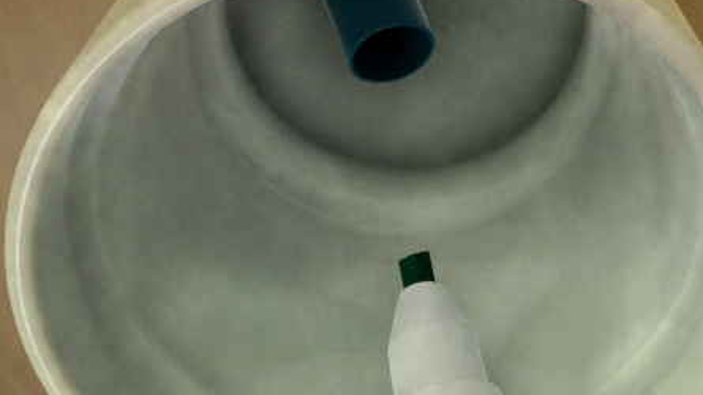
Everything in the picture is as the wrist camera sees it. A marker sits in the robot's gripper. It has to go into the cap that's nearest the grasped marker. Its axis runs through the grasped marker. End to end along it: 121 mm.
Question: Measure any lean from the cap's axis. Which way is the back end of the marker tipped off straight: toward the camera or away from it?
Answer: The back end is tipped toward the camera.
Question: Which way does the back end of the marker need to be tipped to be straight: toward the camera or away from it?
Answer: The back end needs to be tipped away from the camera.
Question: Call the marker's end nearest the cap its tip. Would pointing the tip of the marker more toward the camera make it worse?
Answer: No
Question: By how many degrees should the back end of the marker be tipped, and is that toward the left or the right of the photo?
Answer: 6.7°, toward the right.
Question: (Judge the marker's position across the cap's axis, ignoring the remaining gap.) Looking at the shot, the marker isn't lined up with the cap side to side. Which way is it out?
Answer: Left
